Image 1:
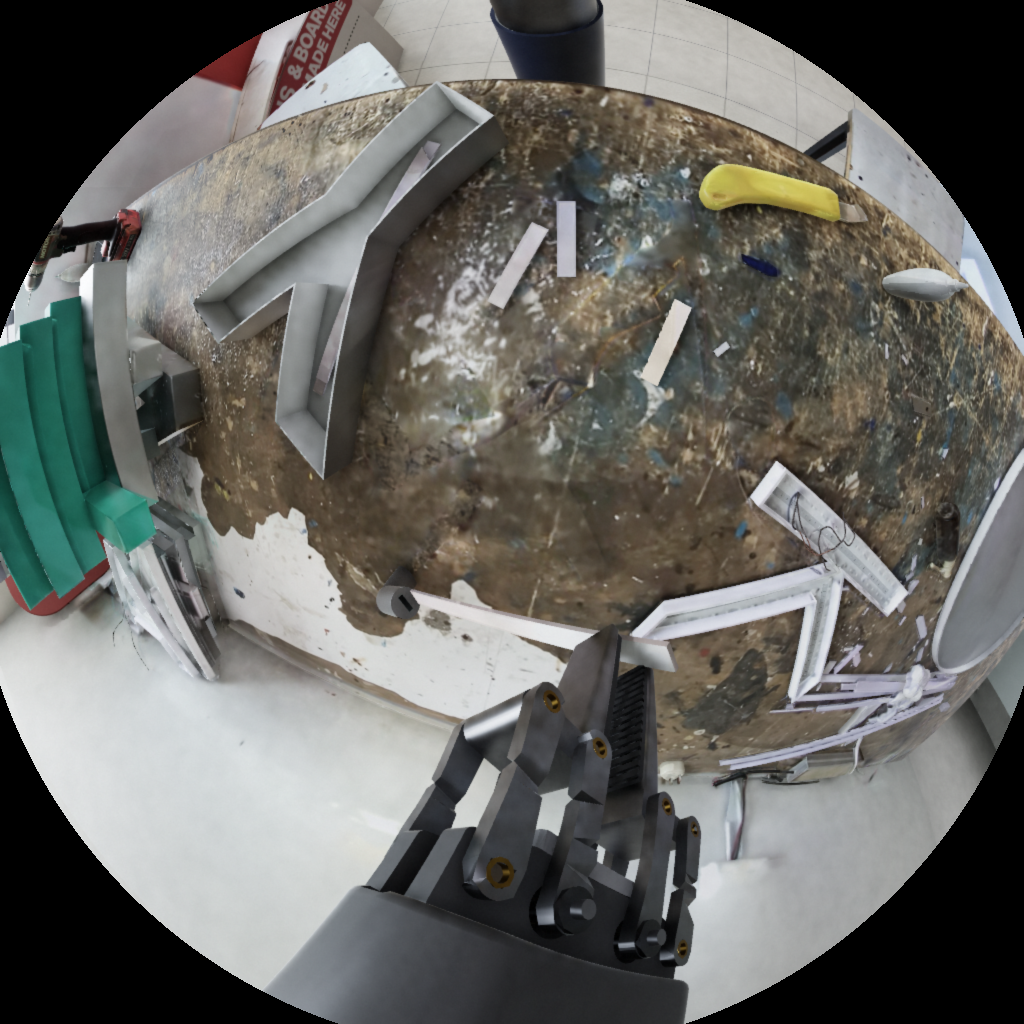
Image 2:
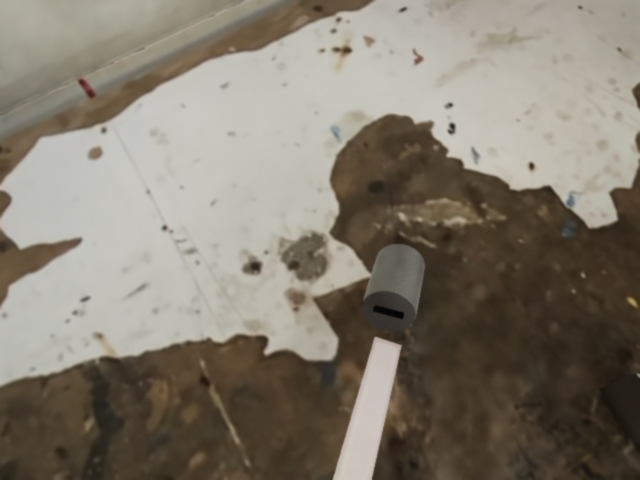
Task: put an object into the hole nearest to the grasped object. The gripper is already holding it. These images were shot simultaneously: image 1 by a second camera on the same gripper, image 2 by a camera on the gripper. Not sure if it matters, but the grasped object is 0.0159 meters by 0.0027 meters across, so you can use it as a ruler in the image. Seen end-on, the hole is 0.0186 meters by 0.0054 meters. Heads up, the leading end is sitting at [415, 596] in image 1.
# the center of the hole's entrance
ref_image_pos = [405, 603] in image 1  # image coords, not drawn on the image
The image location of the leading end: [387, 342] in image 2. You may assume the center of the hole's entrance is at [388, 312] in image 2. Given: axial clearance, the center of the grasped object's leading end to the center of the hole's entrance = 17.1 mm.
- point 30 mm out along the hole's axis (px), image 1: [417, 605]
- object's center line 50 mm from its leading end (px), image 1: [436, 602]
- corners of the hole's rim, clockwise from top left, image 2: [373, 304], [404, 312], [402, 319], [372, 311]
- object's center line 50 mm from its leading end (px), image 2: [370, 409]
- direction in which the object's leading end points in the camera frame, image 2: [0.28, -0.50, 0.82]
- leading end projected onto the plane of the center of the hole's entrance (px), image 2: [392, 322]
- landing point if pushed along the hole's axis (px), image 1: [408, 595]
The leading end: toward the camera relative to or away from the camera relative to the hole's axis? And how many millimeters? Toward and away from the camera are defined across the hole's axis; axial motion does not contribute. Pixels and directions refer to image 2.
away, 7.5 mm
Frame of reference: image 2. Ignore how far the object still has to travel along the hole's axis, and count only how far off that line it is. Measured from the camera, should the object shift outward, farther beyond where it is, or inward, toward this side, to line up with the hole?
Inward
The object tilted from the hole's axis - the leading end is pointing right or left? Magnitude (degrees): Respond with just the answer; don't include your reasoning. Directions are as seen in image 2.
right, 1 degree
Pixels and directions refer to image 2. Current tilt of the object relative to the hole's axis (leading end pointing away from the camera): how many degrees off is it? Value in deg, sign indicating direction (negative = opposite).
4
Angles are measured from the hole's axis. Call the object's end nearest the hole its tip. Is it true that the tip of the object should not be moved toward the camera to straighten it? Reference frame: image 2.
No
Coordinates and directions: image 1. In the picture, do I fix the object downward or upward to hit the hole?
Fix it downward in the picture.
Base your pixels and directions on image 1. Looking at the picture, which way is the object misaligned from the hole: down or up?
Up
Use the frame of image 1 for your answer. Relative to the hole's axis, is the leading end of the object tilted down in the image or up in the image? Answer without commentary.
up
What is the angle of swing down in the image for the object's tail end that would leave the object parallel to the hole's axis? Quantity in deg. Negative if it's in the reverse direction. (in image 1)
-4
